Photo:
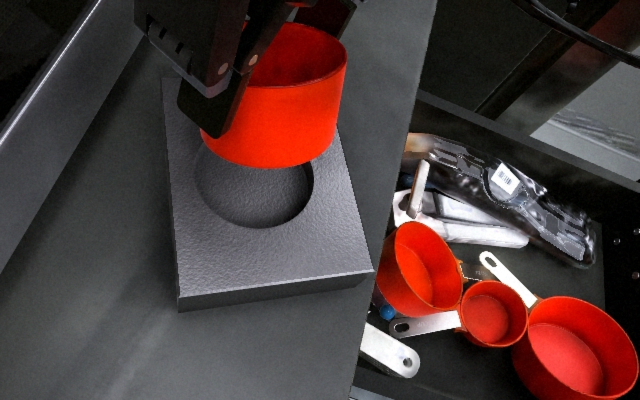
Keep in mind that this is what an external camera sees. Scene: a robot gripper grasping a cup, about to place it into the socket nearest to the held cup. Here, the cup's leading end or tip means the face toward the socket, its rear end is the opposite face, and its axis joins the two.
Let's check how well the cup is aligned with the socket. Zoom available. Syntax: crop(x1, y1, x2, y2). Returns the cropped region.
crop(60, 0, 400, 340)
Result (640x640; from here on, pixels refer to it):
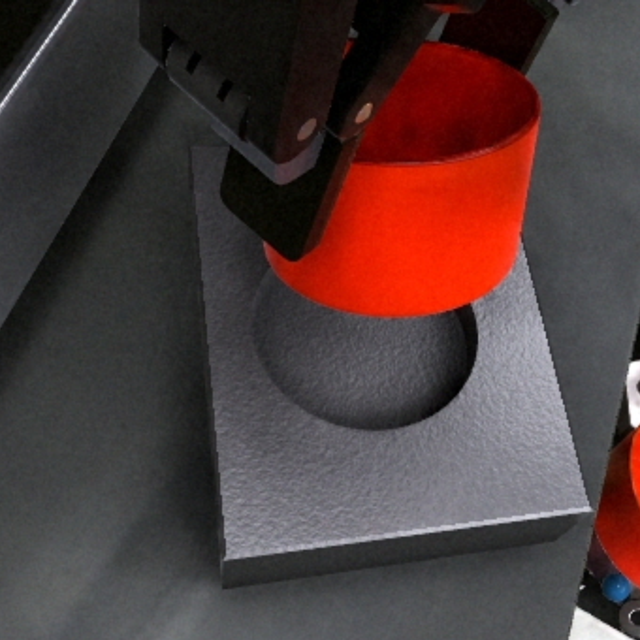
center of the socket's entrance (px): (368, 325)
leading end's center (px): (392, 247)
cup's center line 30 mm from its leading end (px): (392, 132)
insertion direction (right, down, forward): [-0.27, 0.43, 0.86]
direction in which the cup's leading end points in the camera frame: [-0.07, 0.75, 0.66]
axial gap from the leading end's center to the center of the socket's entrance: 39 mm
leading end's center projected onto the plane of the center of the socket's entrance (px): (369, 323)
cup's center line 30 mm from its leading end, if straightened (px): (416, 169)

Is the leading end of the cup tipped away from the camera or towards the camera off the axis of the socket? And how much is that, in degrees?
towards, 21 degrees

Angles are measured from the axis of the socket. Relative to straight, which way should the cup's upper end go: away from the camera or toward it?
Its upper end should go toward the camera.

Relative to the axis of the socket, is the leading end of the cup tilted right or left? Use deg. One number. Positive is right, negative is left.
15
